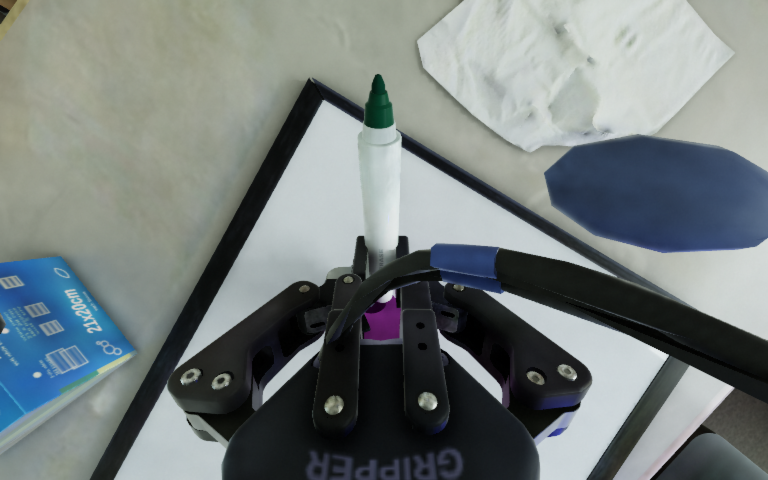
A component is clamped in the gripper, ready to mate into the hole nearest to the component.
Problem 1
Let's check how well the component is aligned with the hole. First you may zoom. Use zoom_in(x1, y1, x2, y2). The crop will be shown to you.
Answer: zoom_in(310, 200, 480, 370)
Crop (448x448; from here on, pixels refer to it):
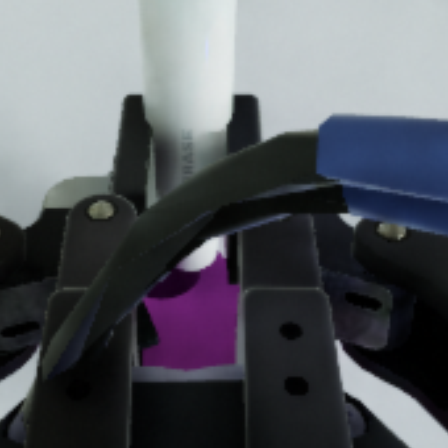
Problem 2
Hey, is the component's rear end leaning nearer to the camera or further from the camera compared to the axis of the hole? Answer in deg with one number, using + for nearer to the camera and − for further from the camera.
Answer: 16
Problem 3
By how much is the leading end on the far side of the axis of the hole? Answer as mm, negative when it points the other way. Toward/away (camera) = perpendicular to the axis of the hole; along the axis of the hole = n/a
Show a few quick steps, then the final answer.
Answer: Leading end at (191, 250), hole at (161, 271)
Gap along the axis ≈ 3.2 mm
Pushed straight in, it lands at (191, 259)
Its miss has a component of 11.1 px further from the camera
Scale that way ≈ 2.69 px/mm
Offset = 11.1 / 2.69 = 4.1 mm
Answer: 4.1
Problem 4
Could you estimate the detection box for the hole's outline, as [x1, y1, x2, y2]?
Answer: [123, 246, 199, 299]
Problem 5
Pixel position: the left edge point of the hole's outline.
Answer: (123, 272)
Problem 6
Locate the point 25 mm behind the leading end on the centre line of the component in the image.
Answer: (189, 189)
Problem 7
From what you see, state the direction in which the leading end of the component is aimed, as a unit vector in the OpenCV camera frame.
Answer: [0.01, 0.69, 0.72]
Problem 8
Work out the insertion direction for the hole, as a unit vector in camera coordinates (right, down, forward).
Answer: [0.01, 0.87, 0.50]
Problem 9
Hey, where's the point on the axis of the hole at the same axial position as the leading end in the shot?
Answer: (161, 261)
